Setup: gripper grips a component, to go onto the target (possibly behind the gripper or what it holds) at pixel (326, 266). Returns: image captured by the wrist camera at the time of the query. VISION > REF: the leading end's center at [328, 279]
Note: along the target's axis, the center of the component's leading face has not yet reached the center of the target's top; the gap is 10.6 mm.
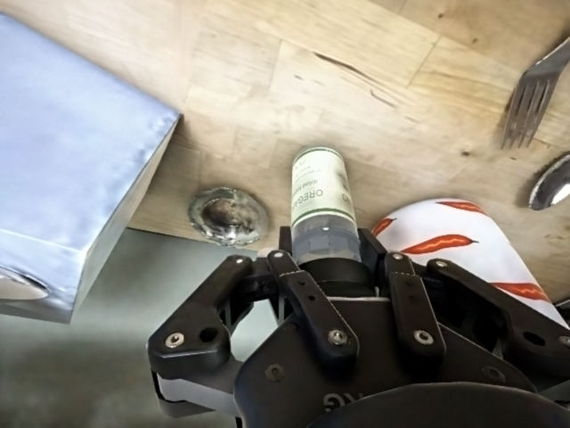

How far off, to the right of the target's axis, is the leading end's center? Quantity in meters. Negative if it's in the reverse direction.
+0.0003
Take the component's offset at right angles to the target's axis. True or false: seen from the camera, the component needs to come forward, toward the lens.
False
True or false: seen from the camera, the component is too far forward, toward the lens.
True
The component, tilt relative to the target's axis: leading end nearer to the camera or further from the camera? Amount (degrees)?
Nearer, 0.7°
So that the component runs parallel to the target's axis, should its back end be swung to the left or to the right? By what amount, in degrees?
Left, 0.8°
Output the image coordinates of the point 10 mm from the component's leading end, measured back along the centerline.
[330, 295]
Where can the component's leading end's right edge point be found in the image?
[371, 275]
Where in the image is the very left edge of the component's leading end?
[287, 282]
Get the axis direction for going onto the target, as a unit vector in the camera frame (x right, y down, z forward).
[0.02, -0.74, 0.67]
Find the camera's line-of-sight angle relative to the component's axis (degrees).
63.6°
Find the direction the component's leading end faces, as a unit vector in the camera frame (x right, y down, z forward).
[0.00, -0.75, 0.66]
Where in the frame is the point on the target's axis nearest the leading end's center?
[328, 282]
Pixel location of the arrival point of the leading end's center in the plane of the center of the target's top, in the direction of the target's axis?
[326, 263]
